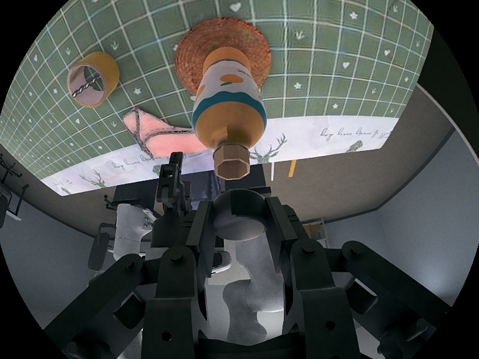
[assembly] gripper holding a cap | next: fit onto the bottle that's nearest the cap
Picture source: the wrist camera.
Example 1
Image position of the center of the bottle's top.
(232, 170)

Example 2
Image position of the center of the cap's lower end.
(238, 204)

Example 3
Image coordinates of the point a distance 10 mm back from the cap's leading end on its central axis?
(239, 218)

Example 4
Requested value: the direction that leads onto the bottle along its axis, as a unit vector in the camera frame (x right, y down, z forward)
[-0.08, -0.84, 0.53]

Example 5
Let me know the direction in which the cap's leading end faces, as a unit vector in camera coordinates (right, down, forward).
[-0.06, -0.71, 0.70]

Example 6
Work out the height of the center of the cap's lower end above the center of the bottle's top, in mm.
24 mm

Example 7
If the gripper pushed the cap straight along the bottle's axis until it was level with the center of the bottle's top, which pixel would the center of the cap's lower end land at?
(236, 169)

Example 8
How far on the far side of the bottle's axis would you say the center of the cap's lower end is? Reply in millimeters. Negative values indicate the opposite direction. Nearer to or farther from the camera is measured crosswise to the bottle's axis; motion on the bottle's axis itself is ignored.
0

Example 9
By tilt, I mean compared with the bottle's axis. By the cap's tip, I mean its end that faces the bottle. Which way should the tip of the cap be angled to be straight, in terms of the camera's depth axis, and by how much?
Toward the camera, 13°

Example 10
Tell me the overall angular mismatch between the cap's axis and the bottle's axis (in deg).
13°
